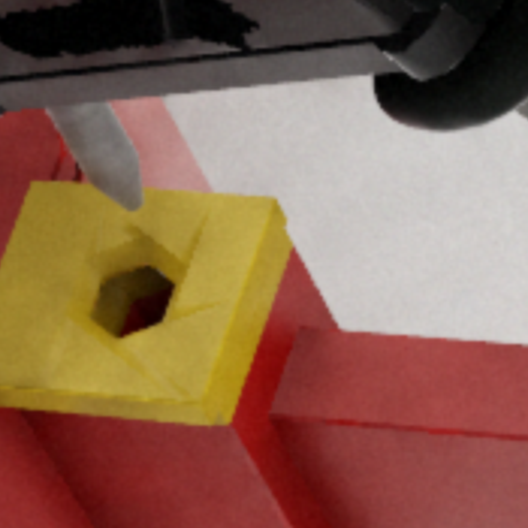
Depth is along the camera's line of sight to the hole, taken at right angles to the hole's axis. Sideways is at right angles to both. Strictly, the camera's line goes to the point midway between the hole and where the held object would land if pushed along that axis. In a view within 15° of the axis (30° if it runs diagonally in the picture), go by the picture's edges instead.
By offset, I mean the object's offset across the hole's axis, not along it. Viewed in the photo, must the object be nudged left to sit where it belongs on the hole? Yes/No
Yes
